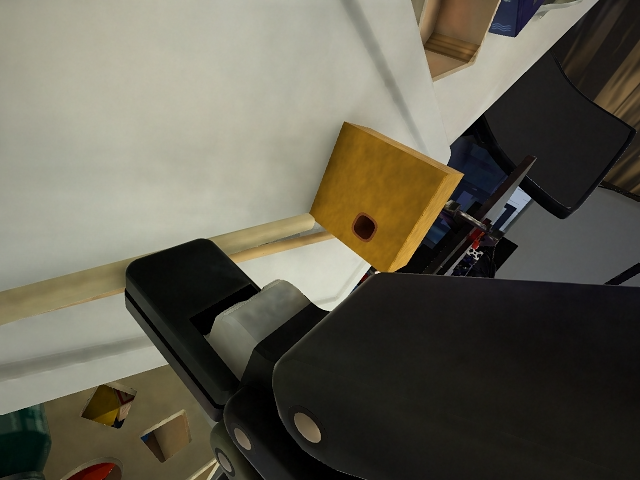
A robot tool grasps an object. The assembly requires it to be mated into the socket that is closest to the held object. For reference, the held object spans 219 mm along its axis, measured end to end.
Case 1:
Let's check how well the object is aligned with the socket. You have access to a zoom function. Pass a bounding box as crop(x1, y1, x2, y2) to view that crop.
crop(250, 150, 400, 300)
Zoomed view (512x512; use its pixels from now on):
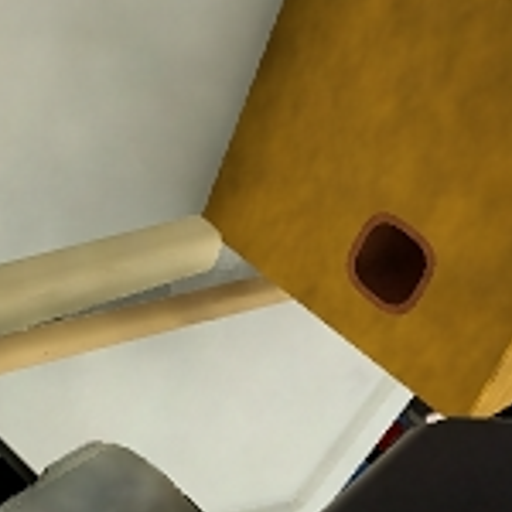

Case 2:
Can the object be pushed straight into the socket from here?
No. Swing the object's rear end 4° toward the top of the picture, pivoting on its leading end. Move the object 7.7 mm toward the bottom of the picture and 7.1 mm to the near side. Then slide it straight in.
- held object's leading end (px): (202, 242)
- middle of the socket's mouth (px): (389, 264)
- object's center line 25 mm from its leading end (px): (39, 287)
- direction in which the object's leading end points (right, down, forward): [0.64, -0.24, 0.73]

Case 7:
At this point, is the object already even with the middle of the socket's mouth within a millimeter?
no
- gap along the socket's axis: 29.1 mm
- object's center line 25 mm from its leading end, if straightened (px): (37, 269)
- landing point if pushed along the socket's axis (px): (338, 219)
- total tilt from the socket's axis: 4°
